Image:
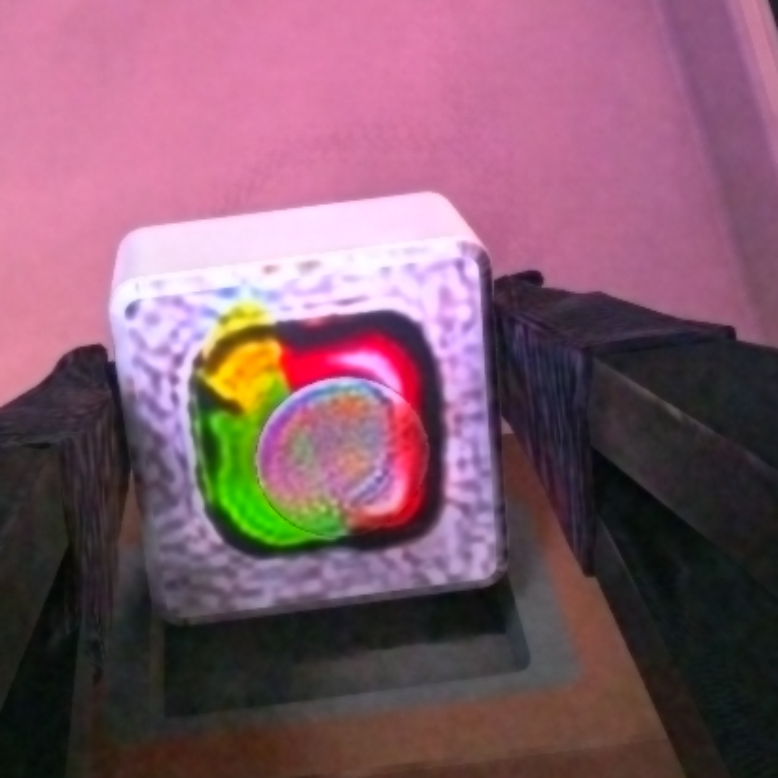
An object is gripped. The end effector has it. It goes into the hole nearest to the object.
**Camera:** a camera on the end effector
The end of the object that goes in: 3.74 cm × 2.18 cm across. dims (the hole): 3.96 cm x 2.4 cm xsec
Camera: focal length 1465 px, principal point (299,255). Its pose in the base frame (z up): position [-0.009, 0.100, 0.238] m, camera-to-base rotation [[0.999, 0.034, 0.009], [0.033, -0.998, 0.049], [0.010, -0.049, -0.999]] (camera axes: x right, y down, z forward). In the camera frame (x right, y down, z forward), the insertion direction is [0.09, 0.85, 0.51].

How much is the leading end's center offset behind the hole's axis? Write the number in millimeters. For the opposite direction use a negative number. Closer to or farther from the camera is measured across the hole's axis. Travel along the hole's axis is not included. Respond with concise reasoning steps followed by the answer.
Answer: Leading end at (326,566), hole at (331,611)
Gap along the axis ≈ 3.4 mm
Pushed straight in, it lands at (329,589)
Its miss has a component of 22.6 px away from the viewer
Scale that way ≈ 6.54 px/mm
Offset = 22.6 / 6.54 = 3.5 mm
So: 3.5
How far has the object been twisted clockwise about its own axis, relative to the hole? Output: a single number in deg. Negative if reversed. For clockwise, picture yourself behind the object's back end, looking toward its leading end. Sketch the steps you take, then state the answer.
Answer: Across its leading end, its midline runs from (162,586) to (489,546)
Matched to the hole, that would run from (162,584) to (489,548)
So it's rolled about 2° anticlockwise
So: -2
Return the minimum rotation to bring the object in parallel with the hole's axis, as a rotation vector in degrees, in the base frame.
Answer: [16, 2, 1]
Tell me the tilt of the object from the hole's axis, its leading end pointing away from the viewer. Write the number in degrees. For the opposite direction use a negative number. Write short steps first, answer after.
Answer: Leading end at (326,566)
30 mm back along its center line: (299,305)
If it were straight, that would be at (301,341)
The difference has a component of 44.8 px away from the viewer
At about 5.46 px/mm, that's 44.8 / 5.46 = 8.2 mm
Its back end leans asin(8.2 / 30) = 16° that way, so its leading end points toward the viewer
So: -16
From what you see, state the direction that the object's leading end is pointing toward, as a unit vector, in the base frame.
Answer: [0.13, -0.94, -0.31]
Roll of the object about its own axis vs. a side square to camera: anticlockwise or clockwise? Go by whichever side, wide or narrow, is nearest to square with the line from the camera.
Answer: Anticlockwise
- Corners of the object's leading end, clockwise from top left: (163,544), (471,506), (509,591), (160,635)
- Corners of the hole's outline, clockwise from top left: (151,557), (491,516), (535,672), (148,720)
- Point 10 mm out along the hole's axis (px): (323,542)
